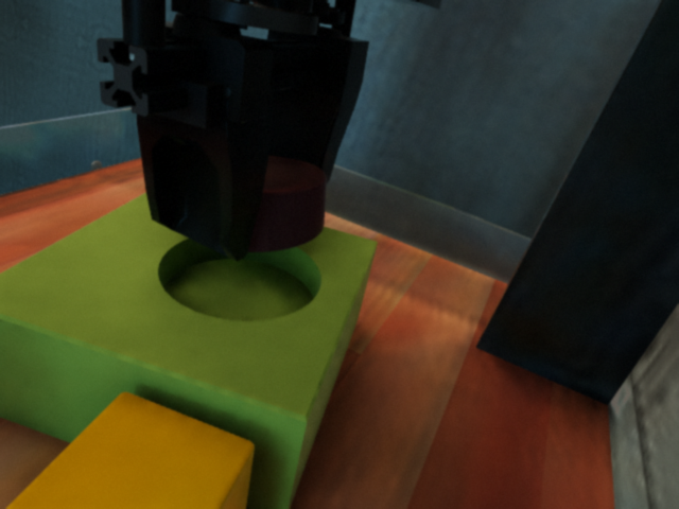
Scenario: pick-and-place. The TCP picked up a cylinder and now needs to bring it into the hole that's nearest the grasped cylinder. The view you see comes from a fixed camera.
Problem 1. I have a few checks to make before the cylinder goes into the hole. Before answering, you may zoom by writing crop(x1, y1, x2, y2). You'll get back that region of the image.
crop(90, 110, 410, 430)
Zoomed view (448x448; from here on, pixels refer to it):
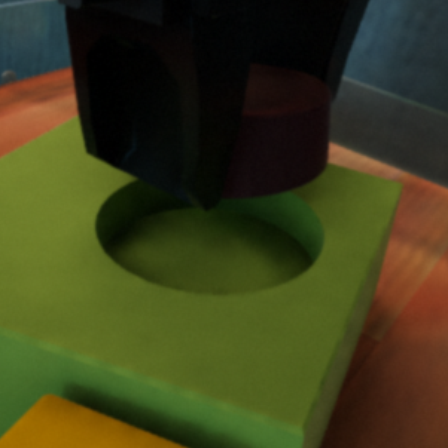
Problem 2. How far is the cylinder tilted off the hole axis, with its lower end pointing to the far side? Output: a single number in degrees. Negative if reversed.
-5.6
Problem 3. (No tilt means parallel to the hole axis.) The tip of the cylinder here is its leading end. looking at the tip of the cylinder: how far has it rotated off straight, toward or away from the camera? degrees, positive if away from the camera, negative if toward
-5.6°
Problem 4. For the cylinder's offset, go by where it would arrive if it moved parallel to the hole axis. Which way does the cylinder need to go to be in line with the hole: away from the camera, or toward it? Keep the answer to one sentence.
It needs to go toward the camera.
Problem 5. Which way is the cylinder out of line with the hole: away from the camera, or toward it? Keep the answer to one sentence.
It is out of line away from the camera.
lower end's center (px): (233, 160)
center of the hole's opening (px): (214, 223)
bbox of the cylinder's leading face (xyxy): [133, 128, 327, 200]
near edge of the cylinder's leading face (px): (228, 201)
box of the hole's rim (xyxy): [95, 169, 324, 294]
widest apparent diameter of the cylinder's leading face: 195 px
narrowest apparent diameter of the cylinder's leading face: 72 px
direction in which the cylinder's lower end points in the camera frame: [-0.06, 0.90, 0.43]
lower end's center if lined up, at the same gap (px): (215, 210)
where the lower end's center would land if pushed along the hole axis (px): (231, 171)
